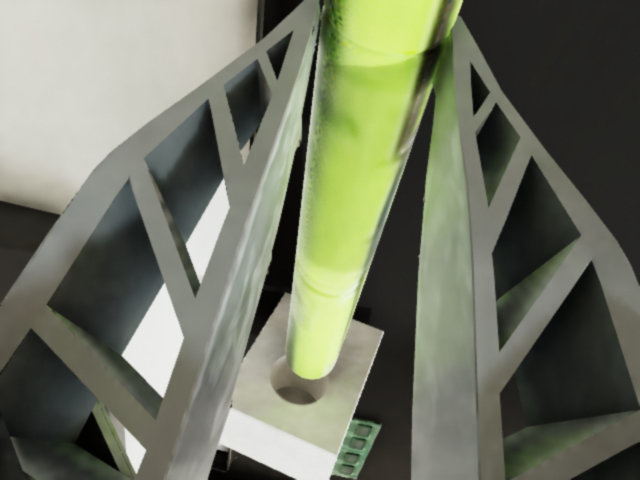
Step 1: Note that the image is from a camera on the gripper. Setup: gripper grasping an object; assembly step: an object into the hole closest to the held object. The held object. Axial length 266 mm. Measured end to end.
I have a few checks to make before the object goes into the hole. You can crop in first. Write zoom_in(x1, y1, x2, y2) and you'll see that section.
zoom_in(170, 180, 430, 440)
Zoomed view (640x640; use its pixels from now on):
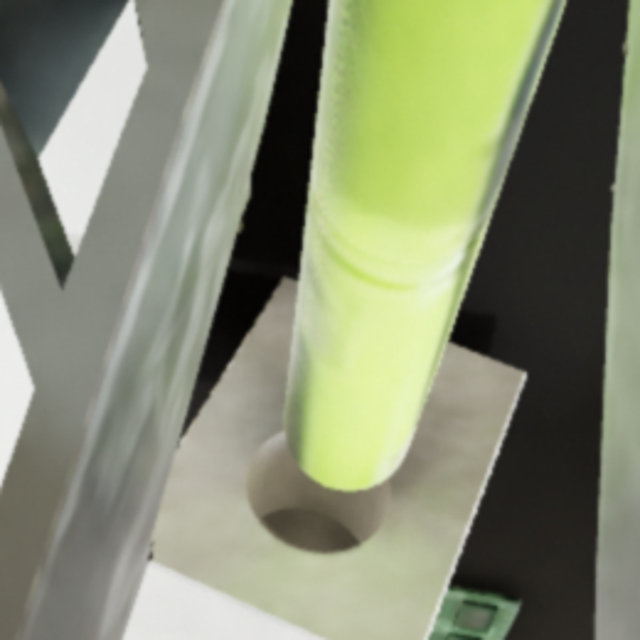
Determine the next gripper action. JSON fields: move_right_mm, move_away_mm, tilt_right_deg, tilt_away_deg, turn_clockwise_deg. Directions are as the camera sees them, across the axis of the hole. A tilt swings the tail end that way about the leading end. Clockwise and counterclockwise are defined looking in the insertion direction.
{"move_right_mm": -2.5, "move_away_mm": -6.4, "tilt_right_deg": 0, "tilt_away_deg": 15, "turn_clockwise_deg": 0}
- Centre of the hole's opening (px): [318, 487]
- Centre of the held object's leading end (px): [348, 431]
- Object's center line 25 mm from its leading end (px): [364, 363]
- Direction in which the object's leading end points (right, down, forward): [-0.10, 0.55, 0.83]
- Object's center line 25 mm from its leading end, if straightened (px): [373, 322]
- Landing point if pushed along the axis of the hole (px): [342, 455]
